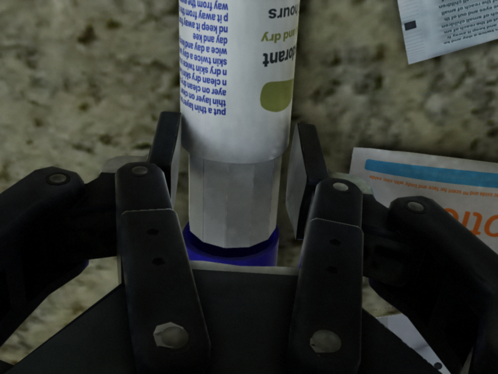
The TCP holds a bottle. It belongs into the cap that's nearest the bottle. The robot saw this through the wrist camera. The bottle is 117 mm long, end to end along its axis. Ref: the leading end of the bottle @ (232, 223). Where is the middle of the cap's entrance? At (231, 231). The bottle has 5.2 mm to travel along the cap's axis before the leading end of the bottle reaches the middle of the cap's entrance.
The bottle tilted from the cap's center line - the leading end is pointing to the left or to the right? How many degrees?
1° left
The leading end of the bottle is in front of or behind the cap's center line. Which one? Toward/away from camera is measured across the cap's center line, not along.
In front
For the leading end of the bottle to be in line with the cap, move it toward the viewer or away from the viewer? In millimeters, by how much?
2.1 mm away
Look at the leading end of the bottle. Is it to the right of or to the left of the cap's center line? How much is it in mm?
0.3 mm right
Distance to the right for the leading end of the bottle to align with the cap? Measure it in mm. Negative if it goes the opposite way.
-0.3
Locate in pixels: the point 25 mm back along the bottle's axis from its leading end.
(234, 162)
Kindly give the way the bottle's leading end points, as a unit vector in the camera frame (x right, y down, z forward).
[-0.04, 0.88, 0.48]
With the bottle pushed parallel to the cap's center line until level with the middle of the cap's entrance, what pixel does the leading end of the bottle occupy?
(231, 234)
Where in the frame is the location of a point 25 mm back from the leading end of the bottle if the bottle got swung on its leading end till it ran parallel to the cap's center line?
(233, 162)
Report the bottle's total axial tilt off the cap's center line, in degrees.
1
